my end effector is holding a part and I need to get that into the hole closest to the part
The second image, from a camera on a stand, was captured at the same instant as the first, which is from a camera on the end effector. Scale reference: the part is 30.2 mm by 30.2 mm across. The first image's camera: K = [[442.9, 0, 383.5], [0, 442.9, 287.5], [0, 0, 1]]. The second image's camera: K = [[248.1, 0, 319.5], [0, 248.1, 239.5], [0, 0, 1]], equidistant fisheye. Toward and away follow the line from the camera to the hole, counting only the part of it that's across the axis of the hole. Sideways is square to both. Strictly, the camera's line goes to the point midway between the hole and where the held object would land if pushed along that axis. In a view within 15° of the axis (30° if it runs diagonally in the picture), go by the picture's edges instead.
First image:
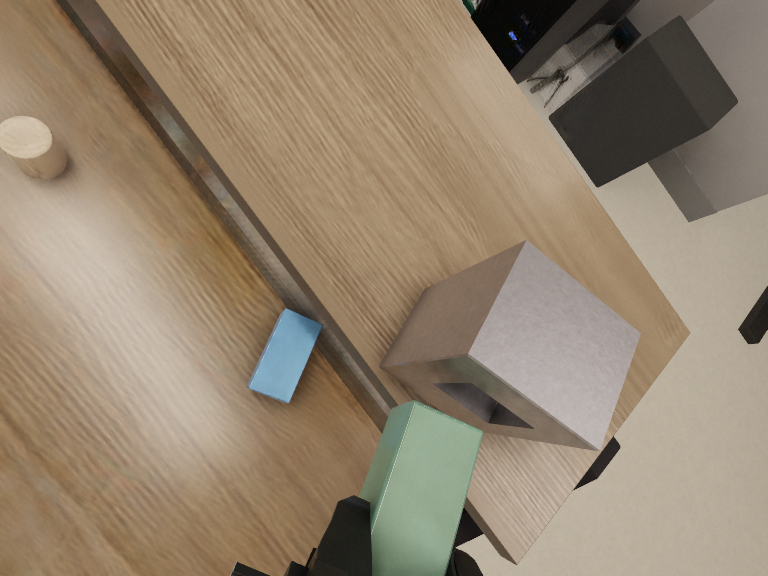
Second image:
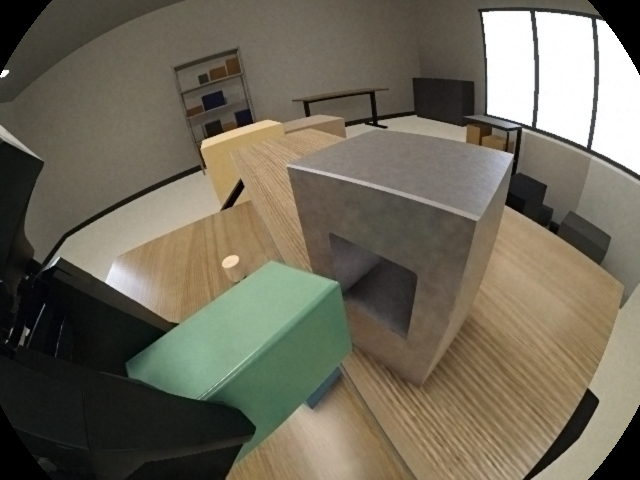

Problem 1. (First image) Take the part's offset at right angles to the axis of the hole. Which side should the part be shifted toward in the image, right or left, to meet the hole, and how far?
Right, 13.5 mm
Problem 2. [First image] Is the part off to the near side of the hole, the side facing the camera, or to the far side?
near
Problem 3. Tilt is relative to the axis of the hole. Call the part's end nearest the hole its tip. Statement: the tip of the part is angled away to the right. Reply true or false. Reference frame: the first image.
false
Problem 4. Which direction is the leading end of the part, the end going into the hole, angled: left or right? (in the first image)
left
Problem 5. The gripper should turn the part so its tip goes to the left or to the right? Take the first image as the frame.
So the tip goes to the right.
